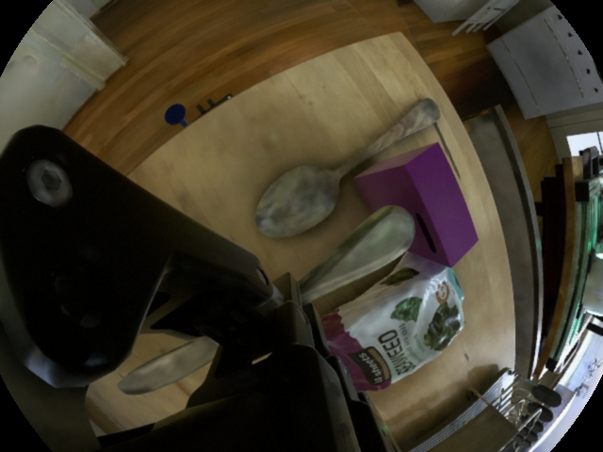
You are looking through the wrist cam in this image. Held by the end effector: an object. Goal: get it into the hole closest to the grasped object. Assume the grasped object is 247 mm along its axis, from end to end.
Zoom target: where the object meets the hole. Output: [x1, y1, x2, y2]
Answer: [270, 120, 500, 350]
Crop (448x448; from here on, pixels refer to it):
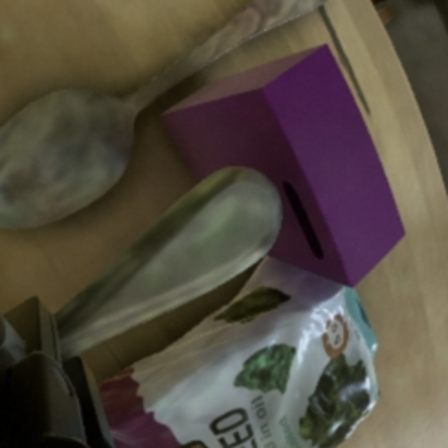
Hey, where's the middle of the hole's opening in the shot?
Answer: [304, 221]
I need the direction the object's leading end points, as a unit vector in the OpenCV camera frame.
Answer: [0.82, -0.57, -0.03]
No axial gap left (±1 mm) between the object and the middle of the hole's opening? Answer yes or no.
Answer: no
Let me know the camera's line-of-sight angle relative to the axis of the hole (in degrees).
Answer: 64°
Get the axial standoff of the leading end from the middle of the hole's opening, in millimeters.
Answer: 6.4 mm
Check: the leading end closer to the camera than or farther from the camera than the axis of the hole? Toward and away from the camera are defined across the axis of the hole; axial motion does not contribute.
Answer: closer
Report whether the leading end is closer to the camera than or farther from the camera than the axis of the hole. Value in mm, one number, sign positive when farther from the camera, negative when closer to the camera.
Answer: -11.1
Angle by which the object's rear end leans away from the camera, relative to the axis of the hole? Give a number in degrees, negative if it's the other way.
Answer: 4
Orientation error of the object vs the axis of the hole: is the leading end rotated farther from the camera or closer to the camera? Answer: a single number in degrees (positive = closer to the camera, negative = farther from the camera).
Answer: 4
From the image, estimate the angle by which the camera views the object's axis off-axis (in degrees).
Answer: 68°
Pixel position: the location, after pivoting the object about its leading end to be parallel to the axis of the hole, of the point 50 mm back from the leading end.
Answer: [116, 305]
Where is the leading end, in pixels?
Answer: [275, 188]
